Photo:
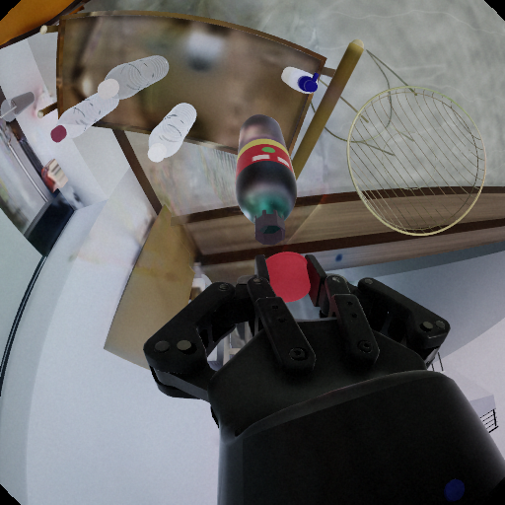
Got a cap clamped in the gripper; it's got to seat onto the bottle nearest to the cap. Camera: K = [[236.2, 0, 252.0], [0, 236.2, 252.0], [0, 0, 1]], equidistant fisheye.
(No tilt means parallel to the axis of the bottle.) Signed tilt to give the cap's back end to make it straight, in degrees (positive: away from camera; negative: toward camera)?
+4°
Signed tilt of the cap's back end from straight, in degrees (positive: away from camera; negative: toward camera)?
-4°
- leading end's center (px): (284,267)
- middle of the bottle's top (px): (270,234)
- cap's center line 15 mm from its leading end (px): (287,284)
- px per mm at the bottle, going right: 1.2
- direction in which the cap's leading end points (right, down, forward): [-0.03, -0.72, 0.69]
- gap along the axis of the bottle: 34 mm
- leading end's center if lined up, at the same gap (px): (273,269)
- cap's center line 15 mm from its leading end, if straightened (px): (287,285)
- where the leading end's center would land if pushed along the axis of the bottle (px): (280,233)
